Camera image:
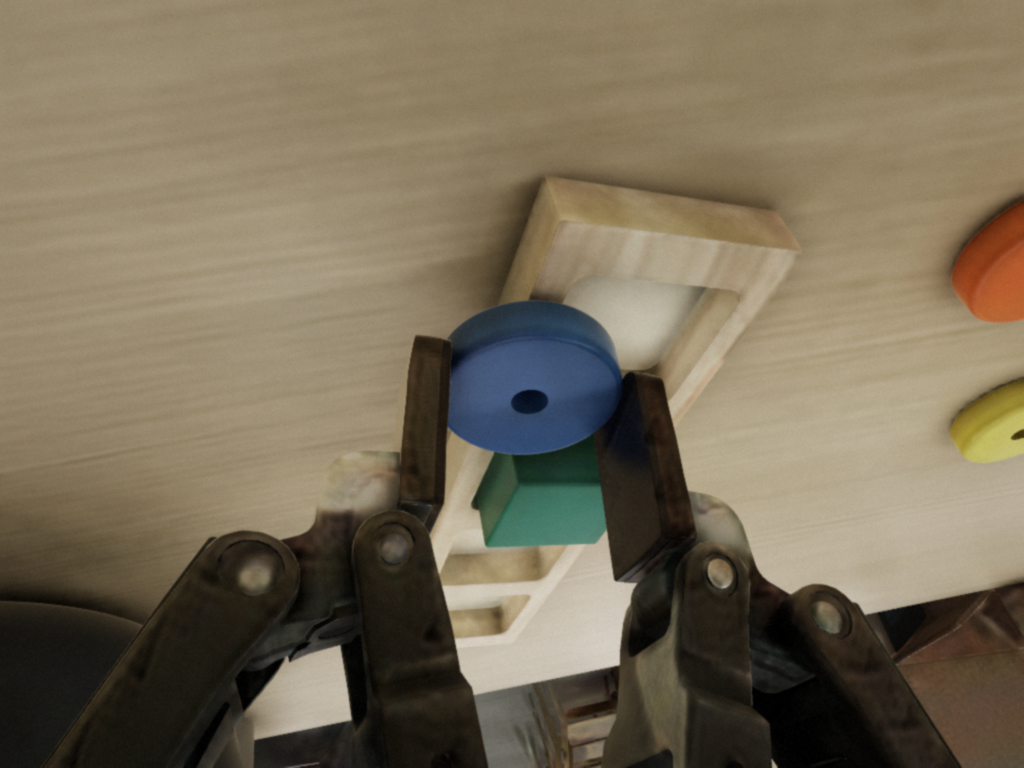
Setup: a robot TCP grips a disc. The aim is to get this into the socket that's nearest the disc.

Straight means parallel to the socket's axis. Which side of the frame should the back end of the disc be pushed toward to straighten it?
Right
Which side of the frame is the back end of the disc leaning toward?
Left
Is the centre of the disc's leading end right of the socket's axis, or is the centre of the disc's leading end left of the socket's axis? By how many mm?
left, 21.8 mm
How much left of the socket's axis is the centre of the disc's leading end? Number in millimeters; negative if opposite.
21.8
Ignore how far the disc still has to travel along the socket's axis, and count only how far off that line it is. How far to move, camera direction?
10.1 mm away from the camera.
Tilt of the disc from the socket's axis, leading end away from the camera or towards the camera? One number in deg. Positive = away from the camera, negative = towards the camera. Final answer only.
5
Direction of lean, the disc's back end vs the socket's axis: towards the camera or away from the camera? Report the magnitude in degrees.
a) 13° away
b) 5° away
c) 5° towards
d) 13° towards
c
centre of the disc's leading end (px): (525, 365)
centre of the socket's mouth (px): (627, 348)
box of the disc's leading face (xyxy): [436, 296, 615, 421]
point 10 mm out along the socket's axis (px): (640, 383)
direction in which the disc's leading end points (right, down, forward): [-0.06, -0.74, 0.67]
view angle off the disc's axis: 47°
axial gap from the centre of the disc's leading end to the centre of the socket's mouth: 3.8 mm
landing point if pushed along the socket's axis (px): (522, 351)
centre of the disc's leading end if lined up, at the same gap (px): (632, 361)
